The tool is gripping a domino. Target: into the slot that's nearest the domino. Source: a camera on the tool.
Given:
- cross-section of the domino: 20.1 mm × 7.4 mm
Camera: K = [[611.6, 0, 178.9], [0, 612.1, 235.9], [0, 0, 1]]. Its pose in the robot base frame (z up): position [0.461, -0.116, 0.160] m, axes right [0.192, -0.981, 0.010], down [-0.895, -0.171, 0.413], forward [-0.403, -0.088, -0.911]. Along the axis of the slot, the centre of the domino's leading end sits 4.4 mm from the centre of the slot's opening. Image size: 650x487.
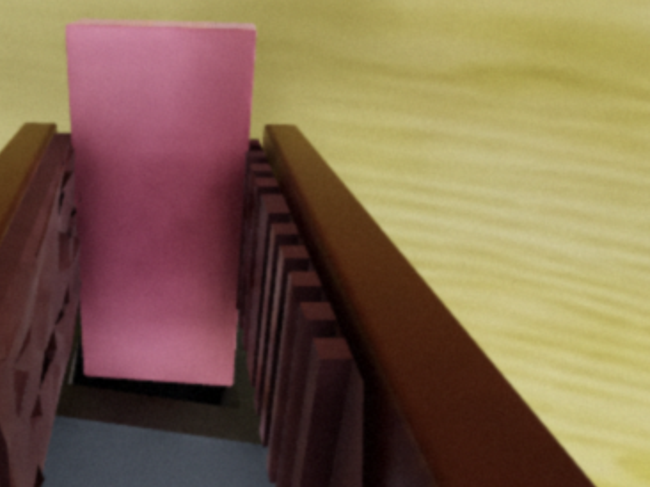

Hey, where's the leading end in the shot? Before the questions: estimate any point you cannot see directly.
(160, 365)
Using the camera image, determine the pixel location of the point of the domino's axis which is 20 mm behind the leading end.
(161, 234)
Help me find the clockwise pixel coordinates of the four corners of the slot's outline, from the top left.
(79, 335), (232, 359), (240, 409), (67, 383)
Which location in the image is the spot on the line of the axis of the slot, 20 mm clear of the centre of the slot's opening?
(182, 251)
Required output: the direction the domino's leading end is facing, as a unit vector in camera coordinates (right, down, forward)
[-0.02, 0.91, 0.41]
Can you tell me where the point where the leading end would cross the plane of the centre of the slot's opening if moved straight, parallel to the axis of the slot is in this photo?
(155, 390)
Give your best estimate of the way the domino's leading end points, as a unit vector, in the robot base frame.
[-0.98, -0.17, 0.00]
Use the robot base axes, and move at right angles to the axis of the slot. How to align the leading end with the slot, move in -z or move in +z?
-z
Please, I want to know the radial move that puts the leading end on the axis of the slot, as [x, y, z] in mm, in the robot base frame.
[0.0, 0.0, -4.6]
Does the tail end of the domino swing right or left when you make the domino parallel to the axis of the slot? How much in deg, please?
10° right
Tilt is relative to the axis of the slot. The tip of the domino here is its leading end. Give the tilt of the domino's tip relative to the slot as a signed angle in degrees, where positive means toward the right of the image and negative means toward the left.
+10°
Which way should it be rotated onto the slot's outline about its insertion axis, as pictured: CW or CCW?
CCW
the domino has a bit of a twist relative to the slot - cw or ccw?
cw
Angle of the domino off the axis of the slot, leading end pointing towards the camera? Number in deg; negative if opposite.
-1
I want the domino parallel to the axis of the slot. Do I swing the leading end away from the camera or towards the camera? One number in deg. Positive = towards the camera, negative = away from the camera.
1
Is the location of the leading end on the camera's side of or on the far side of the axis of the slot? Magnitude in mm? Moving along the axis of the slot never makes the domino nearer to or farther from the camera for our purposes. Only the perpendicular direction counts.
4.6 mm to the camera's side
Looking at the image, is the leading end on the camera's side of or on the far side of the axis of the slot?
camera's side
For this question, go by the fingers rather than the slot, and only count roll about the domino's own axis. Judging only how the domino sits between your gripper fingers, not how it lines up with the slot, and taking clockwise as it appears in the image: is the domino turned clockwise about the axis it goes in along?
Yes
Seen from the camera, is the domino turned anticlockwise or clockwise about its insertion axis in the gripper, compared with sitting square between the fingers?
Clockwise
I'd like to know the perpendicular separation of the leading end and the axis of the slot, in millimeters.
4.6
